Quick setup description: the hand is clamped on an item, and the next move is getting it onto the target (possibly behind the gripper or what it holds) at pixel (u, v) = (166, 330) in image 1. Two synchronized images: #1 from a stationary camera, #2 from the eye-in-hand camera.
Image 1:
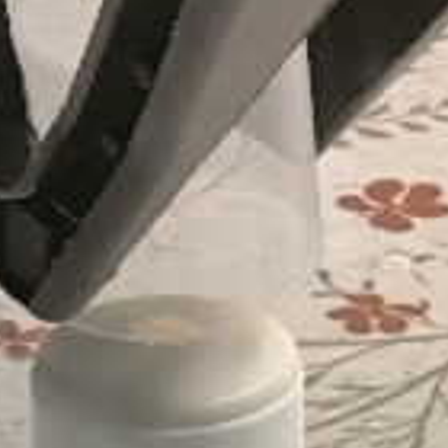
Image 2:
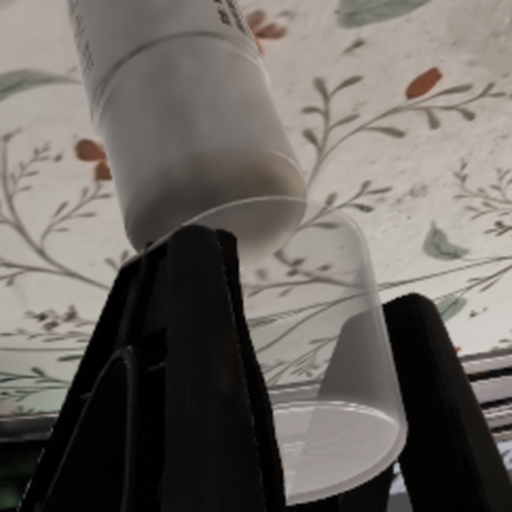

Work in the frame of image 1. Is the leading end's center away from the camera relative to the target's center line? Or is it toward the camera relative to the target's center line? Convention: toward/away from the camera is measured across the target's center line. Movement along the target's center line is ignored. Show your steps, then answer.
Image 1: leading end at (171, 254), target at (166, 330)
Image 2: leading end at (260, 268), target at (225, 235)
Let g be the gap along the axis, d the offset away from image 1's camera, and s the offset to the right in image 1
s ≈ 0.6 mm
In image 1 it looks 6.5 mm out along the axis: 0.9 g + 0.44 d = 6.5
In image 2 it looks 2.7 mm across the axis (right is positive): 1.0 d + 0.01 s = 2.7
Solving: g = 5.9 mm, d = 2.7 mm
Answer: Away
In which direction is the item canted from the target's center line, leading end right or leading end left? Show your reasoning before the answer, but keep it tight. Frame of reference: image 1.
Leading end at (171, 254)
10 mm back along its center line: (163, 155)
If it were straight, that would be at (169, 147)
The difference has a component of 6.5 px left
At about 11.86 px/mm, that's 6.5 / 11.86 = 0.5 mm
Its tail end leans asin(0.5 / 10) = 3° that way, so its leading end points right
Answer: Right
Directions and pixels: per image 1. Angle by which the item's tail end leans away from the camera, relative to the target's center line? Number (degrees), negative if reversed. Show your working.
If it were straight, the item would be seen about 65° from end-on
It's seen about 57° from end-on
Its tail end leans 65 - 57 = 8° toward the camera, so its leading end points away from the camera
Answer: -8
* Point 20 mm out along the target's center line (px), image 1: (162, 115)
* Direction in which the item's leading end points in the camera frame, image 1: [0.04, 0.87, 0.49]
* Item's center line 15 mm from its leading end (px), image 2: (277, 377)
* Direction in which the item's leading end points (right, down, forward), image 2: [-0.08, -0.70, 0.71]
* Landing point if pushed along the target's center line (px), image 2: (247, 230)
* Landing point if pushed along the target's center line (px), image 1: (172, 316)
